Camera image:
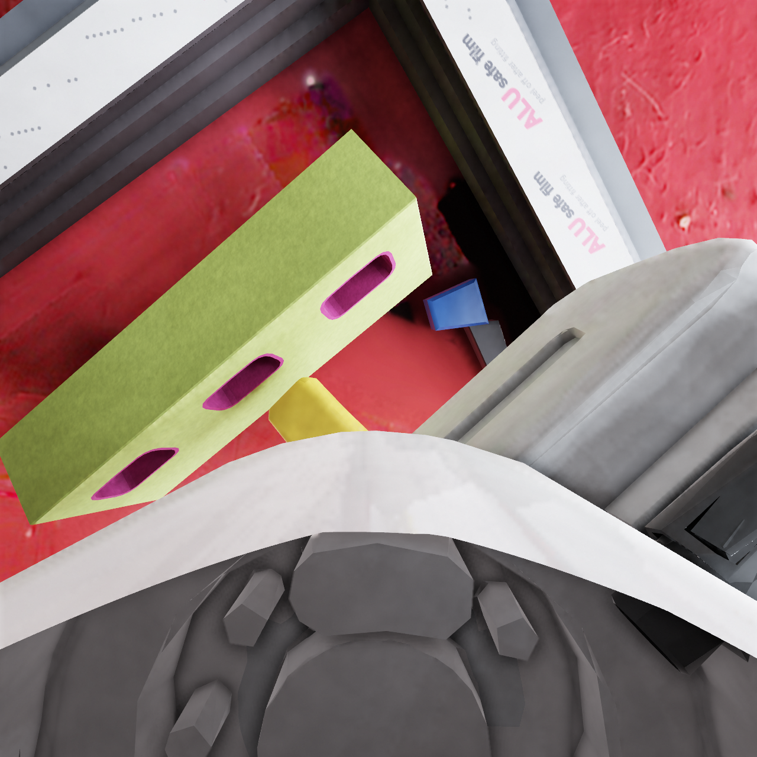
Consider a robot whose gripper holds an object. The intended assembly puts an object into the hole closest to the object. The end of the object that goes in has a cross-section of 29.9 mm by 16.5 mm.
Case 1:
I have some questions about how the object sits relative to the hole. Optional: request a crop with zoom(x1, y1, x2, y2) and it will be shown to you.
zoom(160, 280, 370, 490)
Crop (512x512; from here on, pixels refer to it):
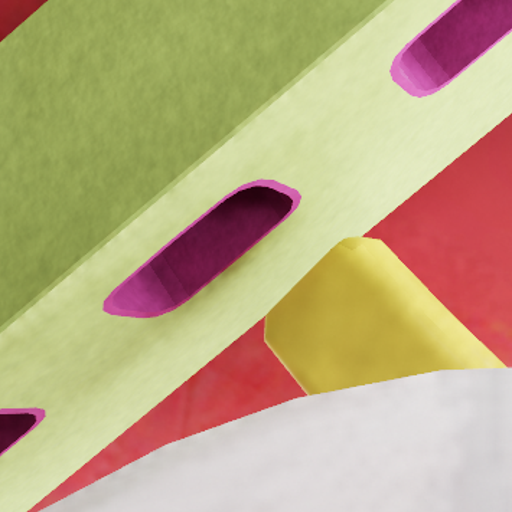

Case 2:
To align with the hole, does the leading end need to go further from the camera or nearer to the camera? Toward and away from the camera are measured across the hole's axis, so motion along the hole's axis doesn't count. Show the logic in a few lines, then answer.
Leading end at [312, 276], hole at [205, 251]
Gap along the axis ≈ 12.1 mm
Pushed straight in, it lands at [277, 226]
Its miss has a component of 17.3 px further from the camera
Scale that way ≈ 2.3 px/mm
Offset = 17.3 / 2.3 = 7.5 mm
So: nearer

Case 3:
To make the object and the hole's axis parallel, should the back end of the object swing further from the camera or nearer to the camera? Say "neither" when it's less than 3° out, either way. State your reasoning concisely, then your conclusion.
Leading end at [312, 276]
20 mm back along its center line: [383, 358]
If it were straight, that would be at [372, 363]
The difference has a component of 3.3 px further from the camera
At about 1.37 px/mm, that's 3.3 / 1.37 = 2.4 mm
Its back end leans asin(2.4 / 20) = 7° that way, so its leading end points nearer to the camera
So: nearer

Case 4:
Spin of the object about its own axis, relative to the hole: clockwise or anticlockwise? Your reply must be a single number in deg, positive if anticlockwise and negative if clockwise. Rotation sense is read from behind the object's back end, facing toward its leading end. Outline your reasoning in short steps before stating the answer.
Across its leading end, its midline runs from [268, 320] to [357, 232]
Matched to the hole, that would run from [265, 321] to [359, 232]
So it's rolled about 7° anticlockwise
So: 7

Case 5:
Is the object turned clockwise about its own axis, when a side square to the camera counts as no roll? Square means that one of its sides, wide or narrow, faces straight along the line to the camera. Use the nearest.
no

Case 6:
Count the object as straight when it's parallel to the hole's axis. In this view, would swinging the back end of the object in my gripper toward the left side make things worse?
No

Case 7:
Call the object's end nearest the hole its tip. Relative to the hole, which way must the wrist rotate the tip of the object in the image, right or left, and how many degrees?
Right, 6 degrees

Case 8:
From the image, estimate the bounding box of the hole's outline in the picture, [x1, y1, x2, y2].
[112, 186, 292, 312]

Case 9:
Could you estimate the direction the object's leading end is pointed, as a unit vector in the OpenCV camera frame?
[-0.67, -0.73, 0.11]

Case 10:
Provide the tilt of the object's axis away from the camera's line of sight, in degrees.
77°

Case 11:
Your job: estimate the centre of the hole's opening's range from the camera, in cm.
17.7 cm
